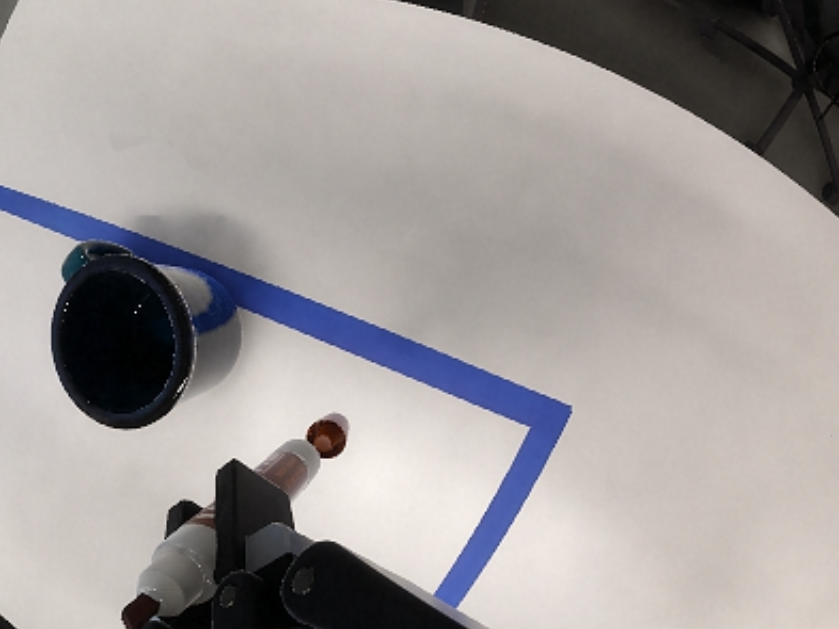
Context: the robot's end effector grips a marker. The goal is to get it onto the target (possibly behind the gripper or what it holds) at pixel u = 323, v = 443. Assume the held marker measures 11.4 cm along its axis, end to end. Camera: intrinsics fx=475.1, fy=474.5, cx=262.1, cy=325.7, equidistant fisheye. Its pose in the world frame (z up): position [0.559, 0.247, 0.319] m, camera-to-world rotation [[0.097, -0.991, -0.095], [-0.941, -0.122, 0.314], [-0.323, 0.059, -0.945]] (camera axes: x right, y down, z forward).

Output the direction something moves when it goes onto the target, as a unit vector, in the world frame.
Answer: [0.00, 0.00, -1.00]
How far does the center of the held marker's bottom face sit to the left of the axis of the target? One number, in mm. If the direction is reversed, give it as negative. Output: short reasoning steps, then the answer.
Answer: Leading end at (298, 460), target at (323, 443)
Gap along the axis ≈ 25.4 mm
Pushed straight on, it lands at (313, 441)
Its miss has a component of 10.0 px to the left
Scale that way ≈ 2.22 px/mm
Offset = 10.0 / 2.22 = 4.5 mm
Final answer: 4.5
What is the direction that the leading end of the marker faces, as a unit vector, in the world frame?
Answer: [-0.02, -0.04, -1.00]
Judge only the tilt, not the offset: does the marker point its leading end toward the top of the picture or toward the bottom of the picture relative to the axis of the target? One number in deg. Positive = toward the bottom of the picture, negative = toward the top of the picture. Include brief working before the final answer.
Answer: Leading end at (298, 460)
50 mm back along its center line: (250, 508)
If it were straight, that would be at (255, 513)
The difference has a component of 4.0 px toward the top of the picture
At about 2.96 px/mm, that's 4.0 / 2.96 = 1.4 mm
Its back end leans asin(1.4 / 50) = 2° that way, so its leading end points toward the bottom of the picture
Final answer: 2
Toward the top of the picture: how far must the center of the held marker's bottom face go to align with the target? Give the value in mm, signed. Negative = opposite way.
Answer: -0.4
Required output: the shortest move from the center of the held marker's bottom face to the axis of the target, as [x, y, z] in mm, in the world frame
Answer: [0.1, -4.5, 0.0]
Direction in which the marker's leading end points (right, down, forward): [0.35, -0.03, 0.93]
